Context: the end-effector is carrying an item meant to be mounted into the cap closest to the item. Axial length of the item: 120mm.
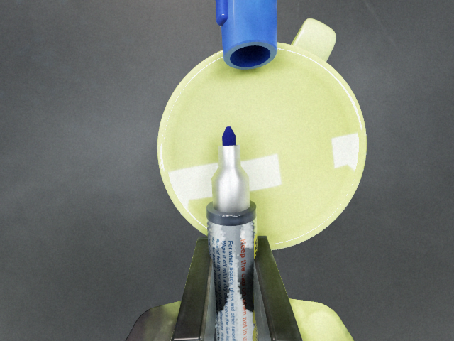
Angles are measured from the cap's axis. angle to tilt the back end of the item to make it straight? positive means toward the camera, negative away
+4°
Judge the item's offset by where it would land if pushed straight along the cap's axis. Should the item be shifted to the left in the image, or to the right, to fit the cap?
It should be shifted to the right.
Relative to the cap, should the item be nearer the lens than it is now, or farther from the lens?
Farther
